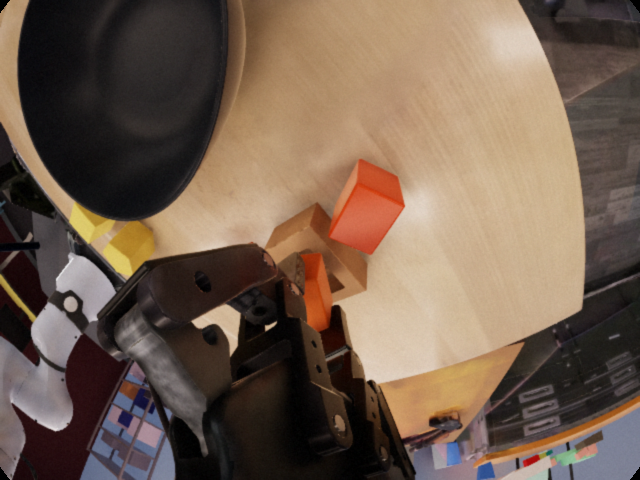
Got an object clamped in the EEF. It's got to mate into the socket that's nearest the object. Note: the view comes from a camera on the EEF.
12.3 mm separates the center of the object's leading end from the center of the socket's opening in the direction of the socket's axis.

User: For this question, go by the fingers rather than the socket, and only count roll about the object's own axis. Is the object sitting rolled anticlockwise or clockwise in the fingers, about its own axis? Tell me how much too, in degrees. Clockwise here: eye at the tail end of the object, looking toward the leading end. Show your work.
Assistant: Across its leading end, its midline runs from [297, 281] to [327, 277]
Square in the fingers, that would run from [299, 285] to [325, 273]
So it's rolled about 21° clockwise
Answer: 21 degrees clockwise
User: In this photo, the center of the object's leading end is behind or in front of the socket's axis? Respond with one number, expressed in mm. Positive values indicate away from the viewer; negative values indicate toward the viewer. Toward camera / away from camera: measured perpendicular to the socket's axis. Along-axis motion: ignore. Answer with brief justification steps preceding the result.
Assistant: Leading end at [312, 279], socket at [314, 275]
Gap along the axis ≈ 12.3 mm
Pushed straight in, it lands at [315, 266]
Its miss has a component of 9.2 px toward the viewer
Scale that way ≈ 1.08 px/mm
Offset = 9.2 / 1.08 = 8.5 mm
Answer: -8.5
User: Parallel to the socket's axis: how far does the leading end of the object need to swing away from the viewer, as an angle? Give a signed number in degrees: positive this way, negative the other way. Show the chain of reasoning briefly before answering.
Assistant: If it were straight, the object would be seen about 47° from end-on
It's seen about 36° from end-on
Its tail end leans 47 - 36 = 11° toward the viewer, so its leading end points away from the viewer
Answer: -11
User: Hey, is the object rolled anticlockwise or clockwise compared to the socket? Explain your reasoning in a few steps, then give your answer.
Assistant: Across its leading end, its midline runs from [297, 281] to [327, 277]
Matched to the socket, that would run from [300, 286] to [325, 272]
So it's rolled about 24° clockwise
Answer: clockwise
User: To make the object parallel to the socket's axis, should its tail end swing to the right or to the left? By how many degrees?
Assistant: 1 degree left
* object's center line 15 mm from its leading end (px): [309, 294]
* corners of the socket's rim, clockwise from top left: [280, 261], [308, 247], [346, 288], [319, 298]
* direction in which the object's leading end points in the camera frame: [0.10, -0.44, 0.89]
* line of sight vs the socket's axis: 46 degrees
